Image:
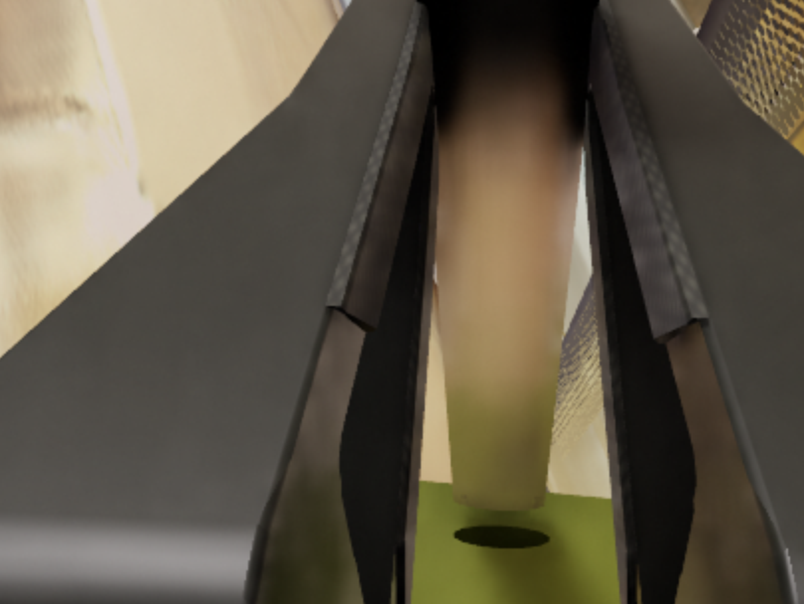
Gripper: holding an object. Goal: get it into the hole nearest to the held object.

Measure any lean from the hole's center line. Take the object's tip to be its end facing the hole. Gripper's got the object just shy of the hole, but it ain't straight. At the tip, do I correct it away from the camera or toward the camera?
Toward
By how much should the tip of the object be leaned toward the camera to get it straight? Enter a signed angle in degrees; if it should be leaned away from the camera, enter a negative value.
5°
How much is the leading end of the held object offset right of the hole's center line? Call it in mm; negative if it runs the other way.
-0.5
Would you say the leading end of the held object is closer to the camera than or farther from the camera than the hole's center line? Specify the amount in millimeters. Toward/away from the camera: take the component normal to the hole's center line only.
farther, 4.5 mm
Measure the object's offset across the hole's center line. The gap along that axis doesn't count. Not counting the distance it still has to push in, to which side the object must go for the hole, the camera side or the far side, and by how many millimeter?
To the camera side, 4.5 mm.
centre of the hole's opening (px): (501, 536)
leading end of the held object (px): (498, 501)
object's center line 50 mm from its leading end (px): (500, 400)
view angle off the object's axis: 16°
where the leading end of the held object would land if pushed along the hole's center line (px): (498, 510)
